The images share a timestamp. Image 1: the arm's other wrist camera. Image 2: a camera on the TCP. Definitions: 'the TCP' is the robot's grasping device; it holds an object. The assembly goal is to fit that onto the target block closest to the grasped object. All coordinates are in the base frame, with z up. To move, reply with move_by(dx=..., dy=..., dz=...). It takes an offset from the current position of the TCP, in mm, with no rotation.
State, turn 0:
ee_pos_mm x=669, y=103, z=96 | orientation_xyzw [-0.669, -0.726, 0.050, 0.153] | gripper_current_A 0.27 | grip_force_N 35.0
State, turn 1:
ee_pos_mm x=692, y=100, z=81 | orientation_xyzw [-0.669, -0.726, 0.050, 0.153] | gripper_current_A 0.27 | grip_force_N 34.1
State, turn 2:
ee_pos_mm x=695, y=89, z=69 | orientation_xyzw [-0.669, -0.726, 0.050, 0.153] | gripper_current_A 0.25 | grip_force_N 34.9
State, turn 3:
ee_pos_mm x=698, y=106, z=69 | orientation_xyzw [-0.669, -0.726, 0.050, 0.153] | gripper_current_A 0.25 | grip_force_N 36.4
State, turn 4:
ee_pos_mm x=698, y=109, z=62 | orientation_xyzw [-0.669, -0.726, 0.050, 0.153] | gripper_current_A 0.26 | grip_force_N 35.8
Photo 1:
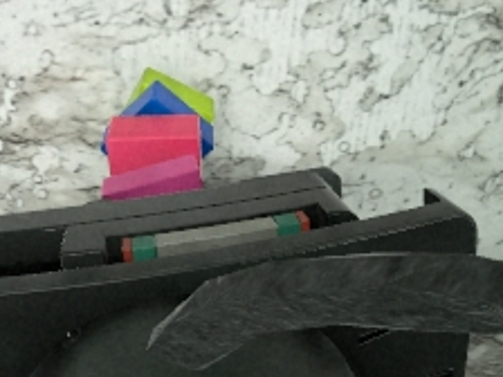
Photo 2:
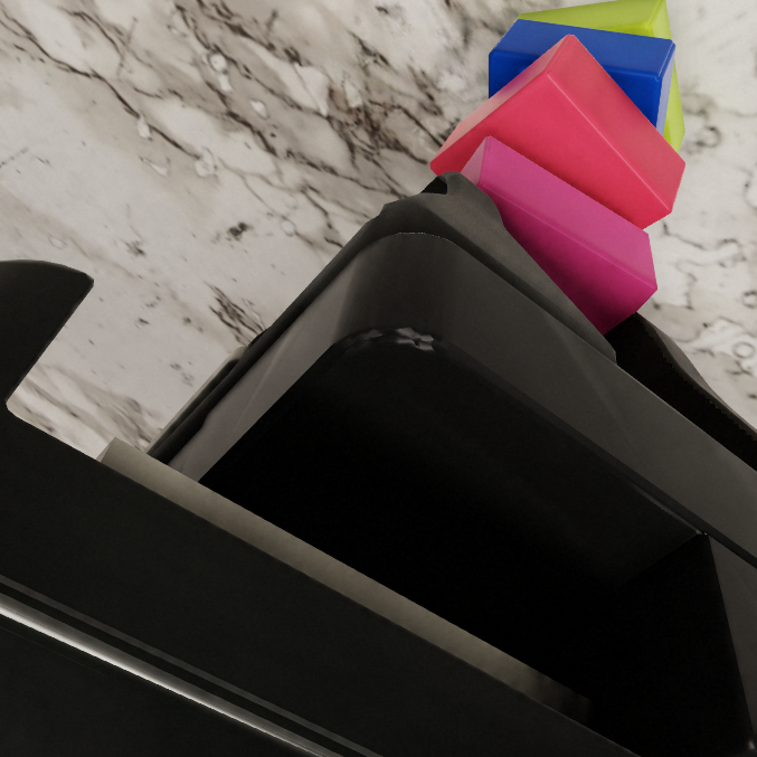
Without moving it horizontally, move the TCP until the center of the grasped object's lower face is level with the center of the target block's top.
move_by(dx=0, dy=0, dz=-12)
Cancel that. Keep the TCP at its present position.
move_by(dx=0, dy=0, dz=0)
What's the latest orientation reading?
[-0.669, -0.726, 0.050, 0.153]
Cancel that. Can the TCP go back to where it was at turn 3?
move_by(dx=0, dy=-3, dz=7)
